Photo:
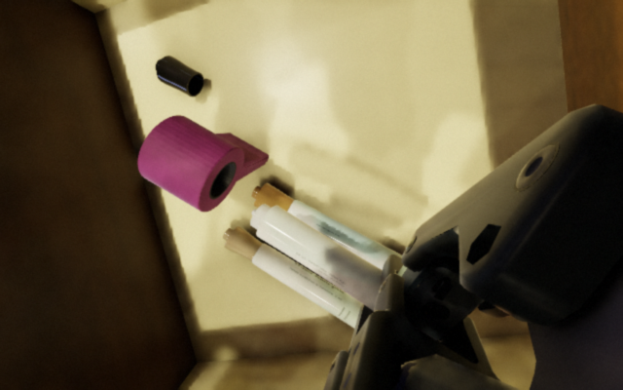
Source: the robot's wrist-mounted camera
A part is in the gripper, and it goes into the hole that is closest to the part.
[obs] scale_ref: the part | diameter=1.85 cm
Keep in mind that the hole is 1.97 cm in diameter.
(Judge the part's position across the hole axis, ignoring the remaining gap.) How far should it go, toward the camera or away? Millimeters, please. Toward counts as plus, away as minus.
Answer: +4.4 mm
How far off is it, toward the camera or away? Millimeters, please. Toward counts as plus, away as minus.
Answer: -4.4 mm
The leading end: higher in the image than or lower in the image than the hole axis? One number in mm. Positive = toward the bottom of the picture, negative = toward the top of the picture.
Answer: 5.9
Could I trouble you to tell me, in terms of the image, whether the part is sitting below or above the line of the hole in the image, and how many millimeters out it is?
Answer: Below, 5.9 mm
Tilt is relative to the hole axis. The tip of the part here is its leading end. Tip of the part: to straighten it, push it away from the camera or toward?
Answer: Toward
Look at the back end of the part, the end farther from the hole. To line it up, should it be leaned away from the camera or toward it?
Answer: Away
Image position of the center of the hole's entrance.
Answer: (223, 180)
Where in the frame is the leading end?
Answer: (252, 211)
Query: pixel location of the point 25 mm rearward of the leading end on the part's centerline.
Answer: (292, 236)
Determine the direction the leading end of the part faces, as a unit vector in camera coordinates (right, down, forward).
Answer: [-0.85, -0.49, 0.22]
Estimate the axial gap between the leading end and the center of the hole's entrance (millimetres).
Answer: 19.8
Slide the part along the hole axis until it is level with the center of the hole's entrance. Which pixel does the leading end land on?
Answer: (219, 192)
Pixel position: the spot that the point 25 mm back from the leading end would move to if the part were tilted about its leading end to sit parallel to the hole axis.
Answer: (294, 235)
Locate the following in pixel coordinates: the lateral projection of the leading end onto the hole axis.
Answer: (257, 200)
